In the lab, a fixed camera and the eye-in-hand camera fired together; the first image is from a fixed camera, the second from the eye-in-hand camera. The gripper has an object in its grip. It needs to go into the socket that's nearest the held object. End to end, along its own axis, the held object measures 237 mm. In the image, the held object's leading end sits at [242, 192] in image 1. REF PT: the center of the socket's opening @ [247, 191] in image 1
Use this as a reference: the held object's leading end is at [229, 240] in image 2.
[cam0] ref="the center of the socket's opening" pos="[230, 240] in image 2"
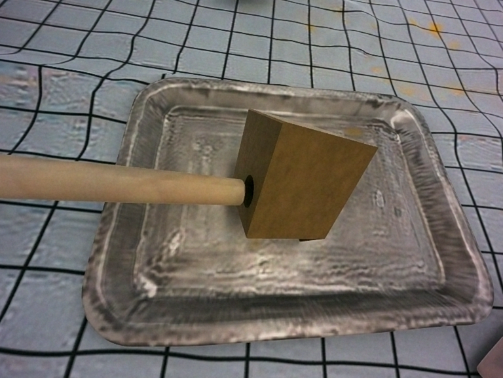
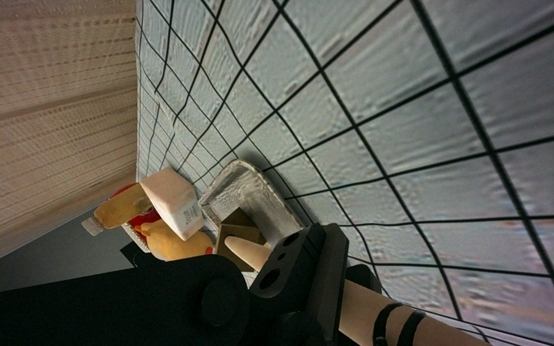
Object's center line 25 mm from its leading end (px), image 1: [184, 188]
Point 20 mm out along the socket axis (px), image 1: [204, 186]
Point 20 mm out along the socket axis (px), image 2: [232, 243]
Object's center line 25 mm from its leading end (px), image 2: [233, 242]
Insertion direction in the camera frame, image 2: [-0.31, 0.17, 0.93]
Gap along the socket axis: 3 mm
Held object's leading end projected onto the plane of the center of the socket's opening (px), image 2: [229, 240]
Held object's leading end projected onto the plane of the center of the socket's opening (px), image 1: [248, 193]
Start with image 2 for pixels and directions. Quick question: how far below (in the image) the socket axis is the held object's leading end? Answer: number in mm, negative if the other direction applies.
0
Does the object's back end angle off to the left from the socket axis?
No
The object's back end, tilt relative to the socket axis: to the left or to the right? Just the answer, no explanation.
Right
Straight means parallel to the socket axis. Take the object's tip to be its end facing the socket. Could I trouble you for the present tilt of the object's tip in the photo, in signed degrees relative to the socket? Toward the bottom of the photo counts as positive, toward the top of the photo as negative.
+2.8°
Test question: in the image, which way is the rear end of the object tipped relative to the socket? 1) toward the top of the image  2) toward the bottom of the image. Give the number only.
1
